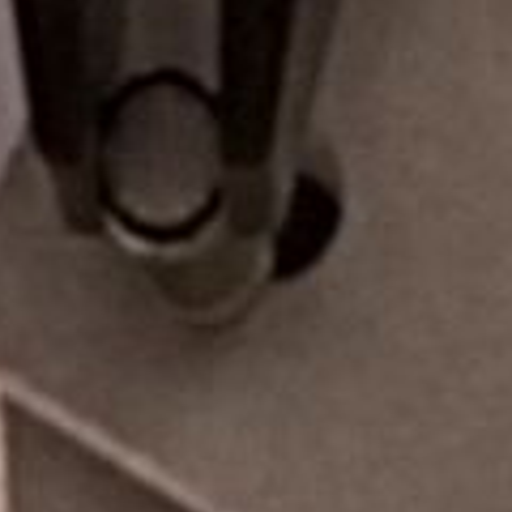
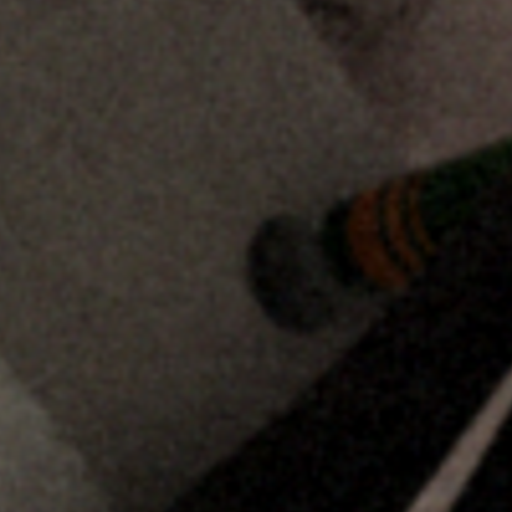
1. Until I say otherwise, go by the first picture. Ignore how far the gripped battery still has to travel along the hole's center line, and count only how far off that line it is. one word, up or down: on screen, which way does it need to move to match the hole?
up
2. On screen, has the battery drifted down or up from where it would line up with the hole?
Down
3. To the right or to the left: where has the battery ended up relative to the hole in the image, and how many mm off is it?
To the left, 4.8 mm
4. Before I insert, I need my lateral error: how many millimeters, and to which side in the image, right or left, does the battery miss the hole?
4.8 mm, left
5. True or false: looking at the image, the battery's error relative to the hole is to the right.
False
